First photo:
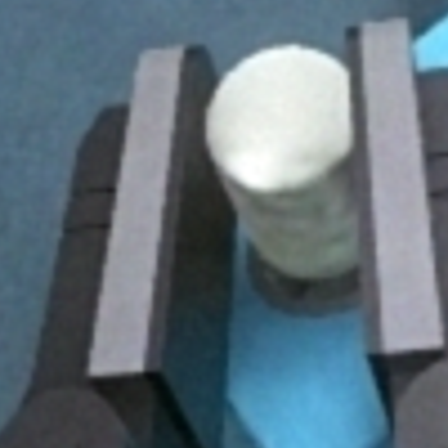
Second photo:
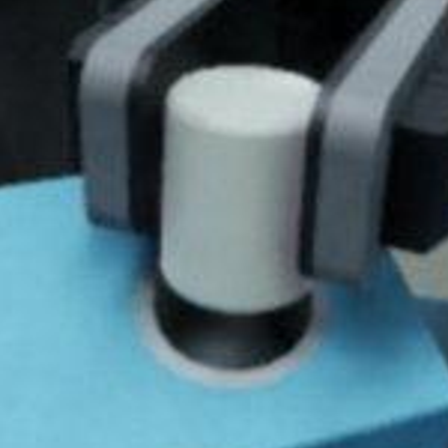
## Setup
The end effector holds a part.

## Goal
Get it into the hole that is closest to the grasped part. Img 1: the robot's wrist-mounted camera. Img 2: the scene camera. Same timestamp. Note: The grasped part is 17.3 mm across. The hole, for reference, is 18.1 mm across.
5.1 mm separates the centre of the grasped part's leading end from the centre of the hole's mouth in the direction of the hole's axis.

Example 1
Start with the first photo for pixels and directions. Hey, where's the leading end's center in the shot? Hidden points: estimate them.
[317, 209]
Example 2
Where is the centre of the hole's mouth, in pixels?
[332, 236]
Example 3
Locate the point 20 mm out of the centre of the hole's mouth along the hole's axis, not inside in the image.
[279, 111]
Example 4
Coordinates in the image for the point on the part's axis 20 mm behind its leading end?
[284, 119]
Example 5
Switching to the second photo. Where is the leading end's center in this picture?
[240, 271]
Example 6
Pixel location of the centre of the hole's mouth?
[234, 301]
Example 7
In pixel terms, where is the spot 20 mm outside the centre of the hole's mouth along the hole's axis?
[247, 180]
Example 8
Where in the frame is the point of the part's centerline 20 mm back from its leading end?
[251, 106]
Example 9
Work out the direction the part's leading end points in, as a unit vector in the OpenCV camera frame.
[-0.10, 0.92, 0.37]
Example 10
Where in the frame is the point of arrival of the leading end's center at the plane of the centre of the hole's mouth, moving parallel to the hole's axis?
[237, 299]
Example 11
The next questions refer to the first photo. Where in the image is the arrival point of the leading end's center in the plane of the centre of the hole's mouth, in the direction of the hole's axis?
[330, 239]
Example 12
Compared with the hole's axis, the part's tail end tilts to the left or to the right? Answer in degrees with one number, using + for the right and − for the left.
1.4
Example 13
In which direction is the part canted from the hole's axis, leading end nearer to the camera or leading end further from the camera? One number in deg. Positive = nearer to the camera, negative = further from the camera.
-18.8
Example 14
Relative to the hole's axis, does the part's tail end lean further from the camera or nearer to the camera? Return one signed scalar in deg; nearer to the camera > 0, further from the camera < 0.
18.8
